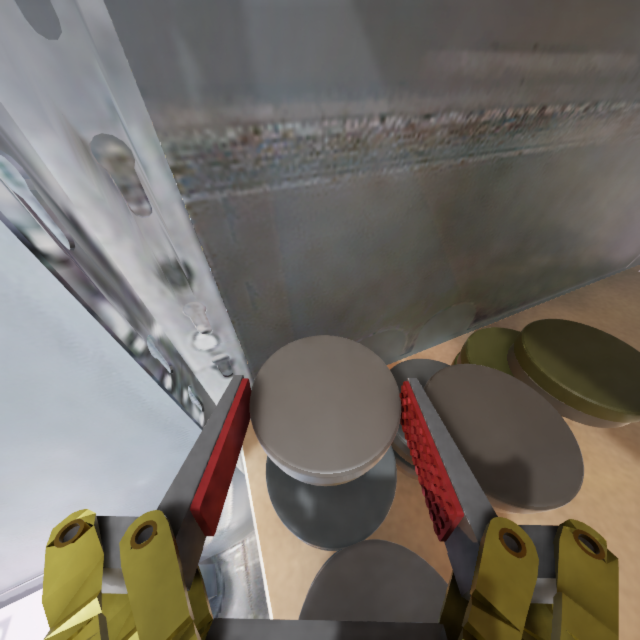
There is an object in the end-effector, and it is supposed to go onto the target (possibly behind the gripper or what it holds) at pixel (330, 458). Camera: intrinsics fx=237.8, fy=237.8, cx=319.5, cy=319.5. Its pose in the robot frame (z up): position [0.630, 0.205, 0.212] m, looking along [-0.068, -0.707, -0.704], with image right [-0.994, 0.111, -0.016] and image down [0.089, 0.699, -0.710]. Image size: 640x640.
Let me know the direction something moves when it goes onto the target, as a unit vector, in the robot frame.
[0.00, 0.00, -1.00]

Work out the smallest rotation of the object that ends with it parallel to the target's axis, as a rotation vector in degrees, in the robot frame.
[0, 1, 0]

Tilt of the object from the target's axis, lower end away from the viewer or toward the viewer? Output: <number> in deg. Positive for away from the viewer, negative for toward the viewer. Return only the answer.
0

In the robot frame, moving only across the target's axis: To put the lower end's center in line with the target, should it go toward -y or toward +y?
+y

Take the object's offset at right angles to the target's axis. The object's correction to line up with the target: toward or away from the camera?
Toward

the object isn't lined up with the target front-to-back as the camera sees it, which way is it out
back, away from the camera
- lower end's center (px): (324, 410)
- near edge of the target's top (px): (329, 547)
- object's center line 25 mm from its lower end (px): (325, 389)
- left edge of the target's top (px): (266, 455)
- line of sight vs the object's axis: 25°
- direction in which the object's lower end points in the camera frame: [0.00, 0.71, 0.70]
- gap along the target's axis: 21.7 mm
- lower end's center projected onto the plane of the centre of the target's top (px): (324, 425)
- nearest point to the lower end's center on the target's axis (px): (331, 446)
